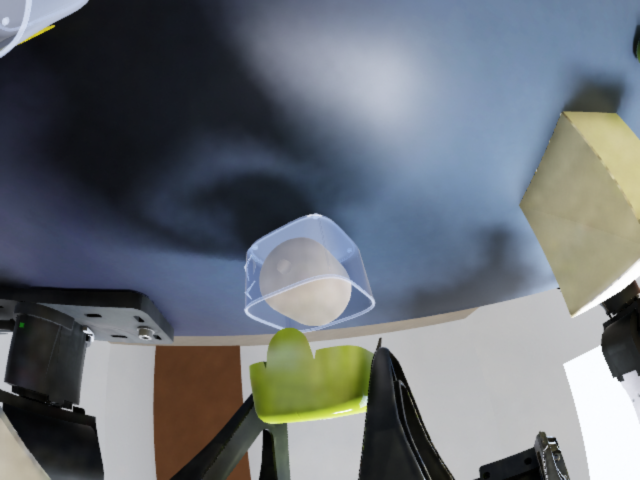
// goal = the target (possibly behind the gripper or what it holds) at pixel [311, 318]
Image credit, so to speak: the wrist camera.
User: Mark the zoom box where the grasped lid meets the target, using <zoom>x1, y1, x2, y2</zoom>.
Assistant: <zoom>220, 280, 390, 450</zoom>
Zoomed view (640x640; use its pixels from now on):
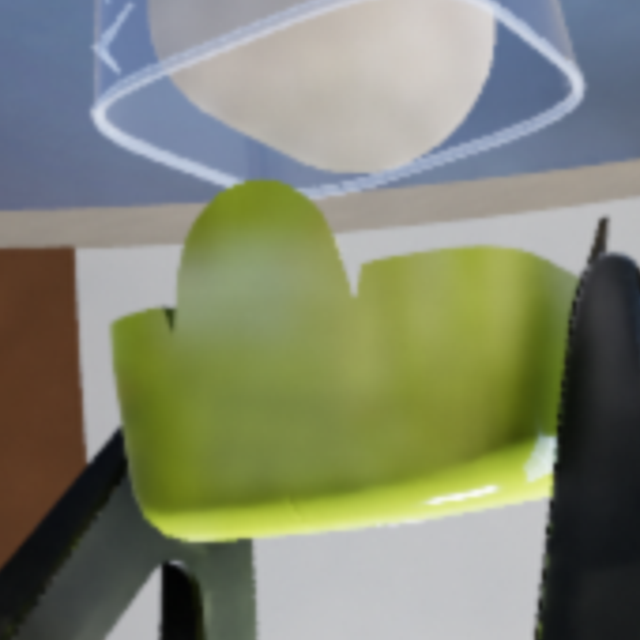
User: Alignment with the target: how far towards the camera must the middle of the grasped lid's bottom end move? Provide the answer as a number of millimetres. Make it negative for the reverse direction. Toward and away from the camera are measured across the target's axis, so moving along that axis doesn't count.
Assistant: 0
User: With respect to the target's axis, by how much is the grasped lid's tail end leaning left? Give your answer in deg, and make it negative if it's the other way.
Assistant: 0
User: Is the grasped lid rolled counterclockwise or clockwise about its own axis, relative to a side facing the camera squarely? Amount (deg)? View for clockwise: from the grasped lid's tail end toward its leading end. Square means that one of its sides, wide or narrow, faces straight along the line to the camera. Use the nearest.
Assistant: Counterclockwise, 23 degrees
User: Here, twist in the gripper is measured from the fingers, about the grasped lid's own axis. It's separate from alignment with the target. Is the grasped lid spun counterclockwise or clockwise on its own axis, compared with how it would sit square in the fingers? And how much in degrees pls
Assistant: Clockwise, 7 degrees
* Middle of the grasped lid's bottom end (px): (356, 232)
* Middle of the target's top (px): (345, 146)
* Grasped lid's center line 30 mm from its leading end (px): (398, 515)
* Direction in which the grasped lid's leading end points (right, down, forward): [-0.14, -0.81, 0.58]
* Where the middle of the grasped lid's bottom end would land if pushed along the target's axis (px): (344, 146)
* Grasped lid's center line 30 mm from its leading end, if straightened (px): (399, 515)
